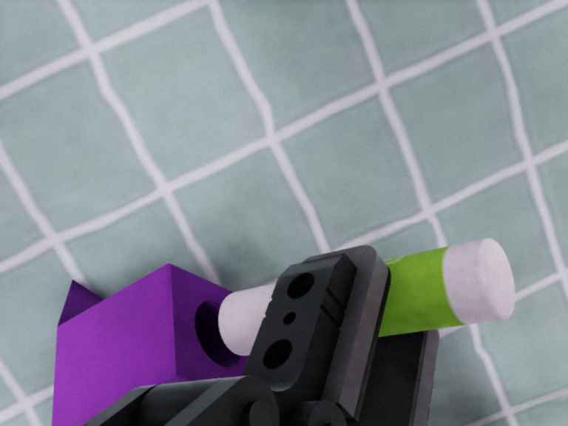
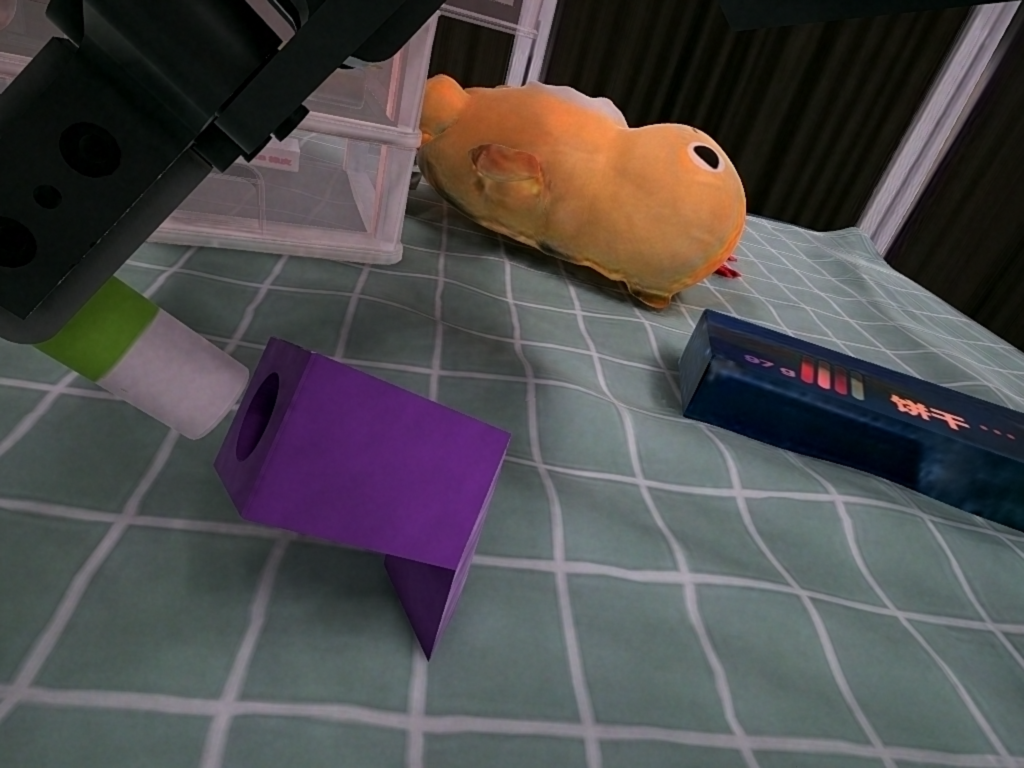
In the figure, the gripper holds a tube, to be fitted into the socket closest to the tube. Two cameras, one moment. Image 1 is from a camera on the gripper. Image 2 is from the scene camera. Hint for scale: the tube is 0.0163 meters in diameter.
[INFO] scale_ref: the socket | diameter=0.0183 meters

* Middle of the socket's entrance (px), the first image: [219, 333]
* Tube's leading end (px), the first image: [238, 323]
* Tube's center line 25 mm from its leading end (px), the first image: [317, 309]
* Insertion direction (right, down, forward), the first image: [-0.78, 0.44, 0.44]
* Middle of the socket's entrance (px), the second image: [257, 416]
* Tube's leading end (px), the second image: [222, 404]
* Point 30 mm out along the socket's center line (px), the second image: [81, 357]
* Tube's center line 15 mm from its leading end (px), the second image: [147, 357]
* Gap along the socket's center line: 6.7 mm
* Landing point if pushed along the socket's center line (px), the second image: [257, 416]
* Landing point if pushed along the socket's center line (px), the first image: [219, 333]
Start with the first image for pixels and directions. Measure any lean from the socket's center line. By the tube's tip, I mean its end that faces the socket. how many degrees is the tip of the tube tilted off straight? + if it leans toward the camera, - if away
-8°
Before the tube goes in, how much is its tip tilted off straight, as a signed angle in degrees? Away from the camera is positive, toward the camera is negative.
+8°
